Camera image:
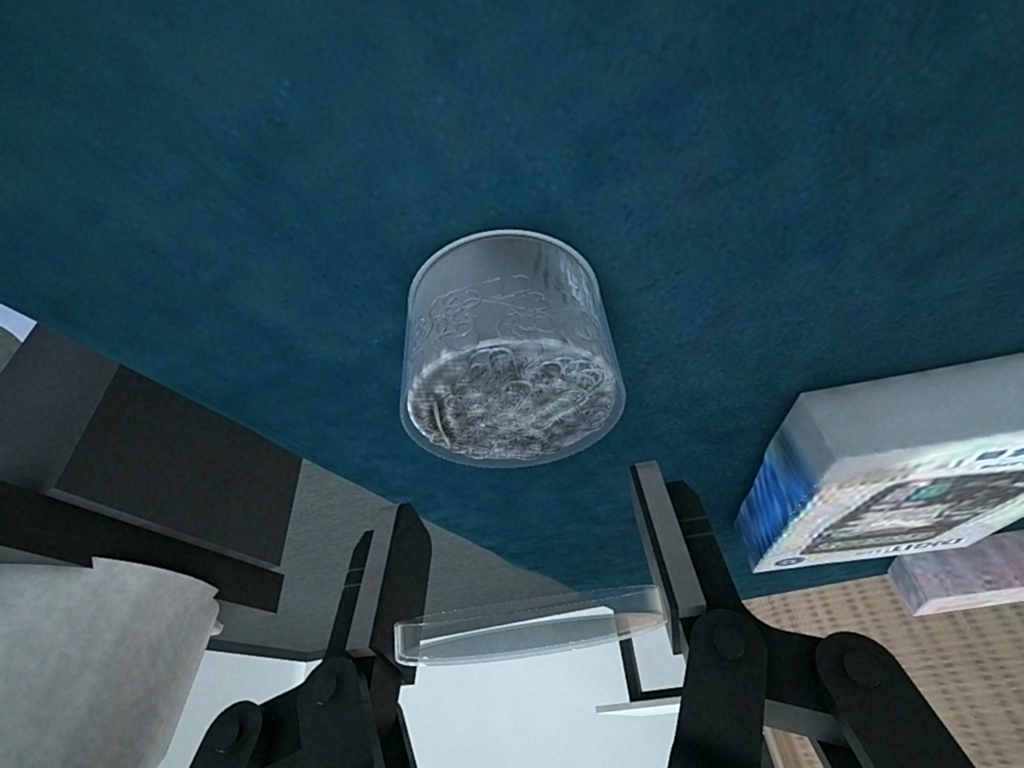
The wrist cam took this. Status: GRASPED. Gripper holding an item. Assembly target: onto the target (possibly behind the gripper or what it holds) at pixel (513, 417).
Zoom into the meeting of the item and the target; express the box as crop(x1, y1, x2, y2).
crop(230, 230, 760, 760)
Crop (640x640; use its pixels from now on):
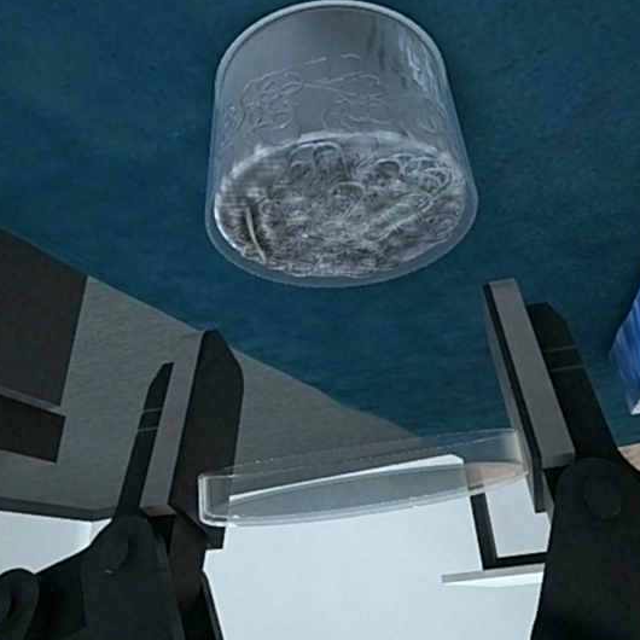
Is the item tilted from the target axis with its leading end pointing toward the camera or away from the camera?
Toward
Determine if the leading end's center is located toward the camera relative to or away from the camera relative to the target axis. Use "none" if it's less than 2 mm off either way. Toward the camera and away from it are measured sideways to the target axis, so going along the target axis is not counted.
Away
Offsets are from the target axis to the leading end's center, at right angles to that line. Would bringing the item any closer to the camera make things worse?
No
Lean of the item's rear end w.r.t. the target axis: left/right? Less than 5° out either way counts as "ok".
ok
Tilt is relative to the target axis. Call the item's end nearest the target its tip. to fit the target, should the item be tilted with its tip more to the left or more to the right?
right
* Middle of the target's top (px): [342, 226]
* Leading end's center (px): [359, 450]
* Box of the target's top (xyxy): [204, 134, 477, 289]
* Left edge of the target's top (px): [207, 237]
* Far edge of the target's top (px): [348, 288]
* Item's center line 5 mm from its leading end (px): [363, 480]
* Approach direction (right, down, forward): [-0.07, -0.80, 0.60]
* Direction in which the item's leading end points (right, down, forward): [-0.13, -0.92, 0.37]
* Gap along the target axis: 42.0 mm
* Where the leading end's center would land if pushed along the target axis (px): [343, 257]
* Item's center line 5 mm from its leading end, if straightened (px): [362, 479]
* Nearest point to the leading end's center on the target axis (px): [360, 431]
